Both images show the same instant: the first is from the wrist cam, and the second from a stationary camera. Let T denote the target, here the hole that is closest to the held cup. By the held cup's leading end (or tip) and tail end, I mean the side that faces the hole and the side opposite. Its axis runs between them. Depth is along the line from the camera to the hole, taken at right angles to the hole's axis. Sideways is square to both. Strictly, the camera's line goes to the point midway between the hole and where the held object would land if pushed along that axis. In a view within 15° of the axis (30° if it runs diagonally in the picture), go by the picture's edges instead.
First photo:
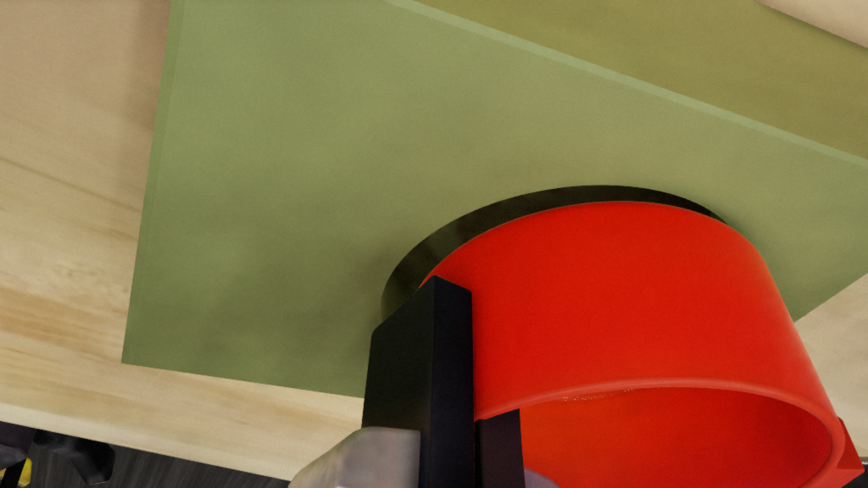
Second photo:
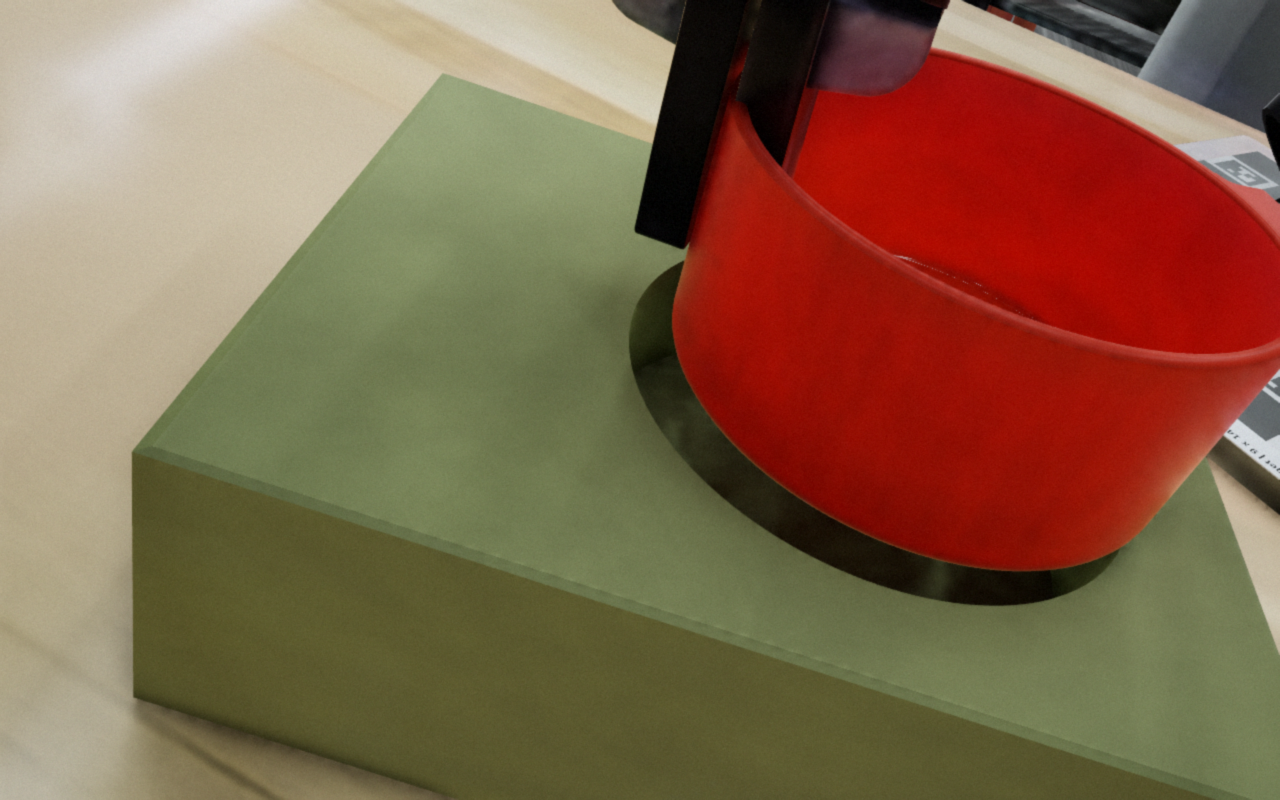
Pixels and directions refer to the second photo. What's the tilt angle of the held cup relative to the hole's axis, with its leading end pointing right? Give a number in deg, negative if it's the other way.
1.3

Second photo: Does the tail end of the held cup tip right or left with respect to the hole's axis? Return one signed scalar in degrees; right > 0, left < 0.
-1.3

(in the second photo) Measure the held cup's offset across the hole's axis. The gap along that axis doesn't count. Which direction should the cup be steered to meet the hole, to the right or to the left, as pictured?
It should be steered to the left.

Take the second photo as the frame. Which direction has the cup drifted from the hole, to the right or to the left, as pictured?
It has drifted to the right.

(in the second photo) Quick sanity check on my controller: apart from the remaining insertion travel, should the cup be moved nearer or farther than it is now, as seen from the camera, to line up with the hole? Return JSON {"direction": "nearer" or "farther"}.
{"direction": "nearer"}

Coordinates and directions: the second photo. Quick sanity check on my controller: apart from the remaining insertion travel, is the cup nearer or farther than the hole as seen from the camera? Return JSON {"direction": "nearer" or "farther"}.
{"direction": "farther"}
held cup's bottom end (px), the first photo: (581, 312)
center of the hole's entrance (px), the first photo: (559, 309)
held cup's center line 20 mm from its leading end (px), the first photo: (597, 403)
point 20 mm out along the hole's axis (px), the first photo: (576, 398)
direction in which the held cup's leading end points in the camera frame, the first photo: [-0.02, -0.77, 0.63]
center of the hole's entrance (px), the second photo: (881, 397)
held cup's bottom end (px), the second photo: (908, 388)
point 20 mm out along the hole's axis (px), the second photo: (943, 281)
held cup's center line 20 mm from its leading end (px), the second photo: (968, 272)
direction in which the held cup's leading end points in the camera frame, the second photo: [-0.25, 0.75, 0.61]
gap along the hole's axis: 1.4 mm
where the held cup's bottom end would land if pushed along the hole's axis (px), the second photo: (904, 395)
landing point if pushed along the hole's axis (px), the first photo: (579, 306)

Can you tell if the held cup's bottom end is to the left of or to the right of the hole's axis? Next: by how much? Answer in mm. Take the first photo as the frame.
4.1 mm right
